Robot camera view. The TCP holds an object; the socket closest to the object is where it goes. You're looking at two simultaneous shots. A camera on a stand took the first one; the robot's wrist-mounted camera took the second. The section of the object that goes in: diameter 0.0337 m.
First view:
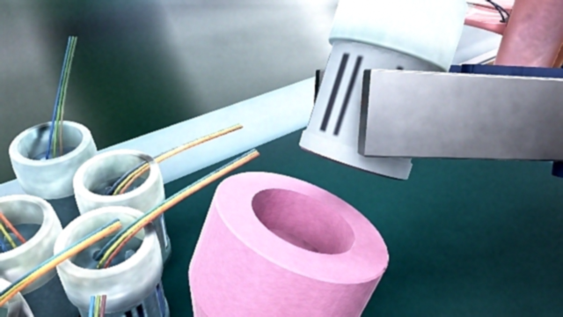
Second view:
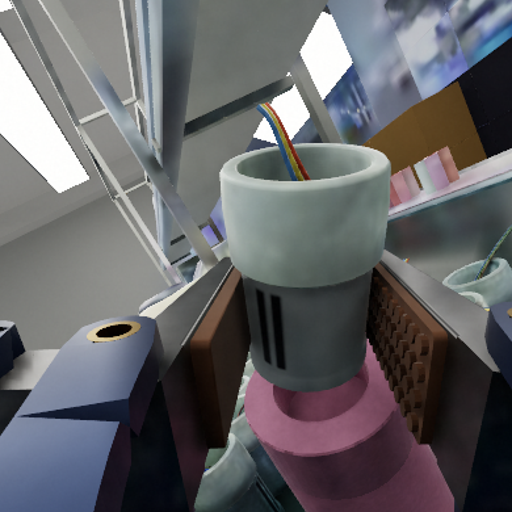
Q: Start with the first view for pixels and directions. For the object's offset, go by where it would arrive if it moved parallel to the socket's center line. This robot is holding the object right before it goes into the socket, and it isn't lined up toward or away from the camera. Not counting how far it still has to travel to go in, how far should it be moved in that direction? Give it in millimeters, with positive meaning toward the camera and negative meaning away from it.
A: +5 mm
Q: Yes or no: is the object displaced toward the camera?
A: No
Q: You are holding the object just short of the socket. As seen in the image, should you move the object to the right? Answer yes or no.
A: No
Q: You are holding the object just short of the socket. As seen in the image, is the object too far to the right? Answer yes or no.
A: Yes
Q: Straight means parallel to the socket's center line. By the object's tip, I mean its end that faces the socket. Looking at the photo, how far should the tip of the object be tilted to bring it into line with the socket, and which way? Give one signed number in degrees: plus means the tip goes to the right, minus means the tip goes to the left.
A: -6.6°
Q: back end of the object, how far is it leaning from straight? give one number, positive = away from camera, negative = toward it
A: +14.0°
